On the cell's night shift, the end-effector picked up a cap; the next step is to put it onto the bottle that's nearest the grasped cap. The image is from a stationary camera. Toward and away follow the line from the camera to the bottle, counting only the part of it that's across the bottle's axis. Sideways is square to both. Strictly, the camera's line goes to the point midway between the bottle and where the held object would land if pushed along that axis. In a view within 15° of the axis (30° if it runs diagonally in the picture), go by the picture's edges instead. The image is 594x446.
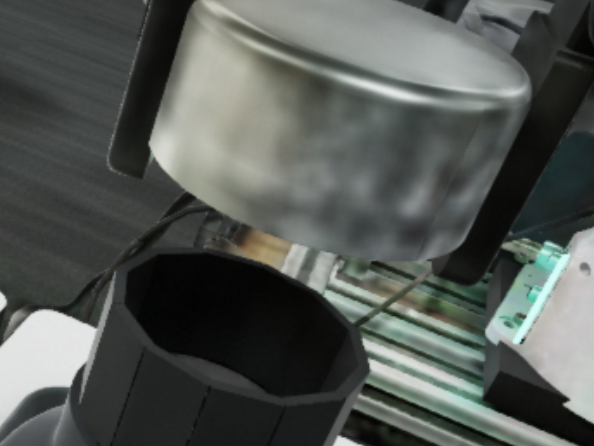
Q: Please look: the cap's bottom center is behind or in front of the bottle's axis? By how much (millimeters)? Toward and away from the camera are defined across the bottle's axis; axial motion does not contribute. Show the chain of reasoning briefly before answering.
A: Bottom at (305, 174), bottle at (241, 317)
Gap along the axis ≈ 25.2 mm
Pushed straight on, it lands at (251, 308)
Its miss has a component of 12.3 px away from the viewer
Scale that way ≈ 2.95 px/mm
Offset = 12.3 / 2.95 = 4.2 mm
Answer: behind, 4.2 mm
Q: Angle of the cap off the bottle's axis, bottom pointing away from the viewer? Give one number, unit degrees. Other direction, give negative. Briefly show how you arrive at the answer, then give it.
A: If it were straight, the cap would be seen about 69° from end-on
It's seen about 69° from end-on
Its upper end leans 69 - 69 = 0°
Answer: 0
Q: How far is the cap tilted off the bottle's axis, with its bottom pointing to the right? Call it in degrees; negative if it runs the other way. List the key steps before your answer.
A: Bottom at (305, 174)
20 mm back along its center line: (351, 51)
If it were straight, that would be at (355, 52)
The difference has a component of 3.4 px to the left
At about 7.09 px/mm, that's 3.4 / 7.09 = 0.5 mm
Its upper end leans asin(0.5 / 20) = 1° that way, so its bottom points to the right
Answer: 1
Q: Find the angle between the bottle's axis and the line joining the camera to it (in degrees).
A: 61°
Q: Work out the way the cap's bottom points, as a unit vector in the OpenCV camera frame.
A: [-0.21, 0.83, 0.51]
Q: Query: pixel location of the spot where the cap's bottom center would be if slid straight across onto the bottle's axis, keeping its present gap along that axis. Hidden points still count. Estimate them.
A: (295, 181)
